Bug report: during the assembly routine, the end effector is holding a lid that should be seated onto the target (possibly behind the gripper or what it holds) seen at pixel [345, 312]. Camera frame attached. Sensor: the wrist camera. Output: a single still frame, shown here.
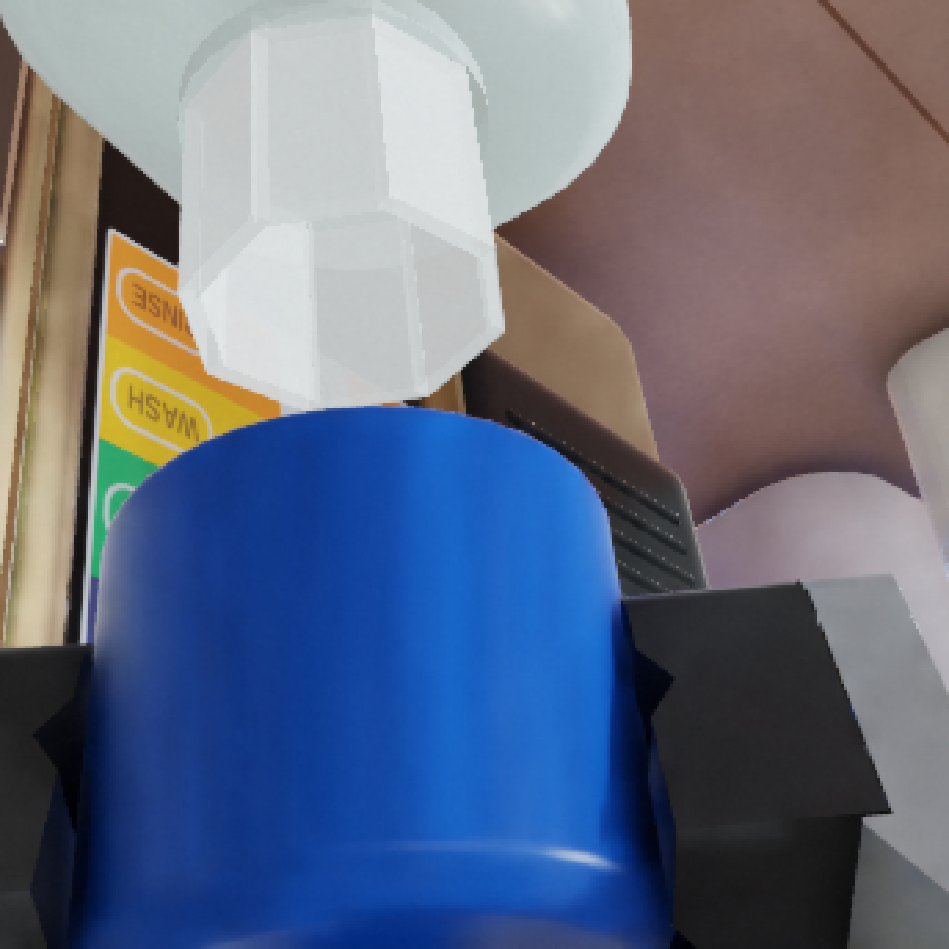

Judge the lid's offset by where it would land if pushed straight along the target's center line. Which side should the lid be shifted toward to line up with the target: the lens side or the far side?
the far side
